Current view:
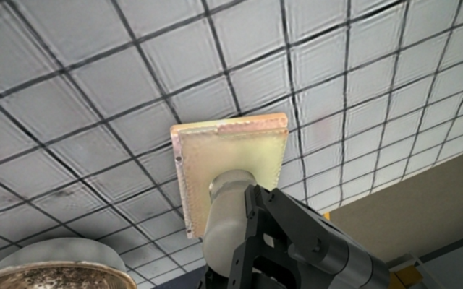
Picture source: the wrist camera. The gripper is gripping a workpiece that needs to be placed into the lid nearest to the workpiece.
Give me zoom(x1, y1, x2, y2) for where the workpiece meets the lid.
zoom(170, 140, 290, 260)
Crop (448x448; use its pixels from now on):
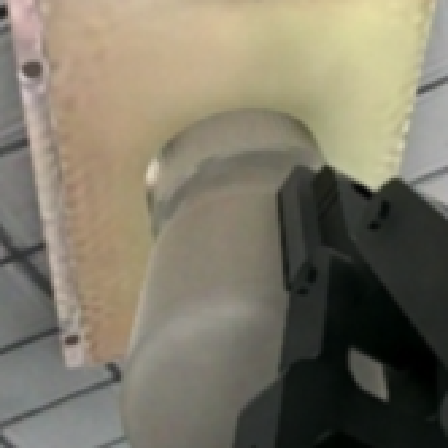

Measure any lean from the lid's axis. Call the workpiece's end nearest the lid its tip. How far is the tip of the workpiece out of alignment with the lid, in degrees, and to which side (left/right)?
10.6 degrees, right

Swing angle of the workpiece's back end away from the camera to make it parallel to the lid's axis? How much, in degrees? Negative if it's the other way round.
23.7

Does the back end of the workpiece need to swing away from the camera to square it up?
Yes
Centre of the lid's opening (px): [245, 212]
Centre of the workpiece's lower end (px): [255, 247]
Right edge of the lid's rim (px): [326, 183]
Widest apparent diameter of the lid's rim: 171 px
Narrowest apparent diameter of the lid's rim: 108 px
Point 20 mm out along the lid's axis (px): [268, 279]
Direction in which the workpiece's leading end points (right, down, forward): [0.04, -0.28, 0.96]
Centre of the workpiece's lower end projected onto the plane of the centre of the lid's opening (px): [243, 212]
